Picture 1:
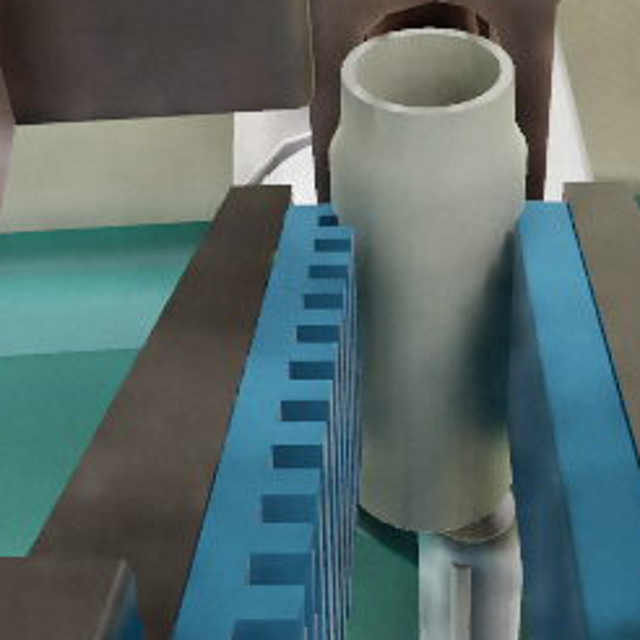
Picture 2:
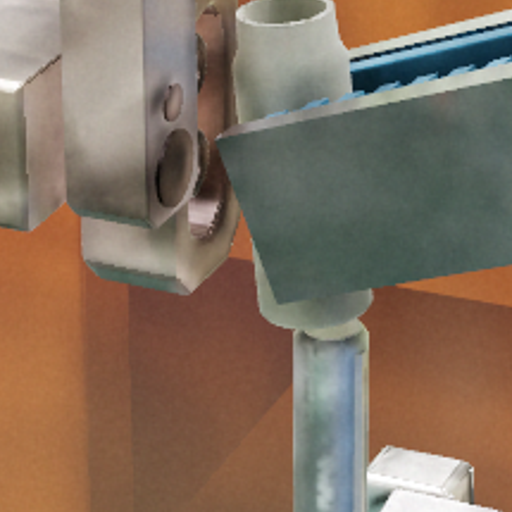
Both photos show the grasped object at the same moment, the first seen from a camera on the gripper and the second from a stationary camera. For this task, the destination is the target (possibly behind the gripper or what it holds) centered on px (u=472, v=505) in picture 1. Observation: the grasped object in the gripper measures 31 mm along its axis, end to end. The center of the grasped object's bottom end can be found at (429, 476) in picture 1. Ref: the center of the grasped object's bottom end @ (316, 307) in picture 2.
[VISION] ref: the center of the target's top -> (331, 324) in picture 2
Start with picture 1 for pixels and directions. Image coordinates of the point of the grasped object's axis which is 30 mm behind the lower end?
(427, 77)
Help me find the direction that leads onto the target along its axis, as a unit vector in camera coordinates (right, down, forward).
[0.03, 0.69, 0.73]
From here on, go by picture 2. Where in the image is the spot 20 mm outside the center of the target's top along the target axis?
(331, 137)
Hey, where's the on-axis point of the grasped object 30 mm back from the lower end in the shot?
(285, 14)
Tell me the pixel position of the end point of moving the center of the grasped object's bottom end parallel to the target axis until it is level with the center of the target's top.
(316, 336)
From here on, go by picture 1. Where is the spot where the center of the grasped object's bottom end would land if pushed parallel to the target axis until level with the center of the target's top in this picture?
(429, 504)
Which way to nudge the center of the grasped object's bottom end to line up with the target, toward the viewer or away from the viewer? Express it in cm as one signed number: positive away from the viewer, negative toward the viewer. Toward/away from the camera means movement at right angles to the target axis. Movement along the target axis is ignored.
0.0
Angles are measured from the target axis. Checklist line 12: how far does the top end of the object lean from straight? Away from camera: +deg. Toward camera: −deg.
6.3°
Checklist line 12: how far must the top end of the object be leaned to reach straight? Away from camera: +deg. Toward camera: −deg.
-6.3°
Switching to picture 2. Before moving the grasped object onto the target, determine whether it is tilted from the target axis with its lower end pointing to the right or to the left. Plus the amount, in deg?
Right, 5.6°
